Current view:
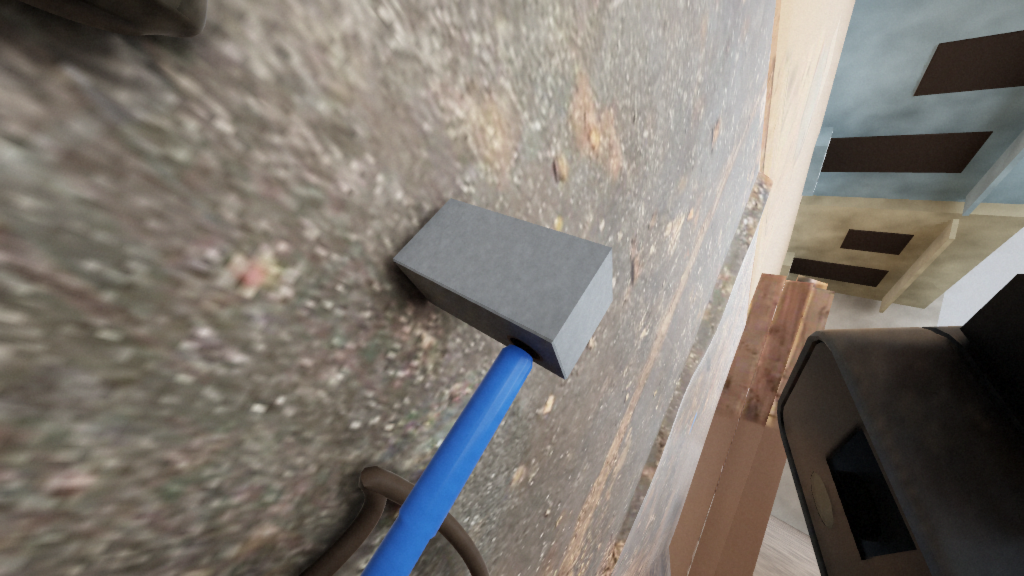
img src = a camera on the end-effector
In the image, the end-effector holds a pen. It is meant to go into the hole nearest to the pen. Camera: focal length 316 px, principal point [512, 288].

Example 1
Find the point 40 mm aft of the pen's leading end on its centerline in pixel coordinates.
[423, 511]
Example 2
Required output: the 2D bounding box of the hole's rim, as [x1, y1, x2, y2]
[509, 337, 540, 359]
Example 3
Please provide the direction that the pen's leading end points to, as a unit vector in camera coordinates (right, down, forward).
[0.52, -0.76, 0.38]
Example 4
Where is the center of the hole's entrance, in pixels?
[524, 348]
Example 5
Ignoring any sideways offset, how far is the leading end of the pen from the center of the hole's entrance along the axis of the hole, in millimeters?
2.4 mm
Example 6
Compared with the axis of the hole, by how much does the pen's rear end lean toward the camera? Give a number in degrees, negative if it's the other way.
+2.0
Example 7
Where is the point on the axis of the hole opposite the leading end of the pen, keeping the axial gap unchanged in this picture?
[520, 355]
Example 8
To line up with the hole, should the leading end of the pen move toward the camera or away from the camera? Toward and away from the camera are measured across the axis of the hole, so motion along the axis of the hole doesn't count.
away
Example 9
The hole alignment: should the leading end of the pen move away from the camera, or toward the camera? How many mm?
away, 4.2 mm
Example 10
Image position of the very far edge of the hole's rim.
[522, 351]
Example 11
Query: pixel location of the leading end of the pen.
[520, 352]
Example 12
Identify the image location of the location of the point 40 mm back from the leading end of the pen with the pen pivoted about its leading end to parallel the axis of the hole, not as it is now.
[419, 504]
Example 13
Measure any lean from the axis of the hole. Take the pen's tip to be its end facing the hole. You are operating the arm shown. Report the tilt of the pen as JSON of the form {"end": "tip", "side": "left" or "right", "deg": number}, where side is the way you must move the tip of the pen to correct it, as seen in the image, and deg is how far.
{"end": "tip", "side": "right", "deg": 2.2}
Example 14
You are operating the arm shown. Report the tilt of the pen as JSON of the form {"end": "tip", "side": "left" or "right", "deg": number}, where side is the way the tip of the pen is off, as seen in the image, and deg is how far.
{"end": "tip", "side": "left", "deg": 2.2}
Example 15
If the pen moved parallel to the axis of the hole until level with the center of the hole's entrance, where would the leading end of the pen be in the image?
[525, 344]
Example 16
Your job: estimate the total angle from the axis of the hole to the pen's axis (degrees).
3.0 degrees
